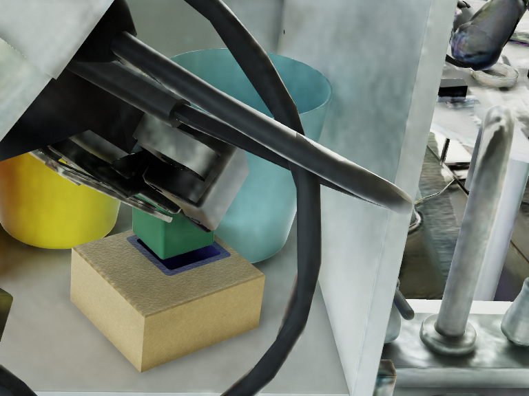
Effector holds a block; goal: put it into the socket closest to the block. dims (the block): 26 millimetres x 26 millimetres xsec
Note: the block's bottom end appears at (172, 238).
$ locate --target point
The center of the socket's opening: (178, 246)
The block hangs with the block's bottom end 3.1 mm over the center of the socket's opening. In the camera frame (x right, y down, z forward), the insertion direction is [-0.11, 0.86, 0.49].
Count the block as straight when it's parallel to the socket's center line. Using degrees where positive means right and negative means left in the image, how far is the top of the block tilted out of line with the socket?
-3°
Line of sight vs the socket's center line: 57 degrees
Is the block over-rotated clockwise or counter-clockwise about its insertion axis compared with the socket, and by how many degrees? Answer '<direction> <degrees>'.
clockwise 3
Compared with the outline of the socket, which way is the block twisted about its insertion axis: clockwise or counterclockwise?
It's twisted clockwise.
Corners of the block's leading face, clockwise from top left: (131, 232), (183, 216), (214, 244), (161, 261)
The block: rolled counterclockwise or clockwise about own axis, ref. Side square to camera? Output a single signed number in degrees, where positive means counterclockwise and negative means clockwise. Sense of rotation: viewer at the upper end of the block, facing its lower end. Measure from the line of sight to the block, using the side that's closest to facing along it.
31
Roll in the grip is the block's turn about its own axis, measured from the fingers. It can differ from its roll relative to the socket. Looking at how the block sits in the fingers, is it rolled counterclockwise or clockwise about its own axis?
Clockwise
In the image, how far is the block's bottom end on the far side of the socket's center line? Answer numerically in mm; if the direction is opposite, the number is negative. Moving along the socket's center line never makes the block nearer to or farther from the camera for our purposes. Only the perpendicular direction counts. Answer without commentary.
2
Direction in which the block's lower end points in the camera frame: [-0.07, 0.86, 0.50]
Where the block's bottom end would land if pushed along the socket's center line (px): (172, 244)
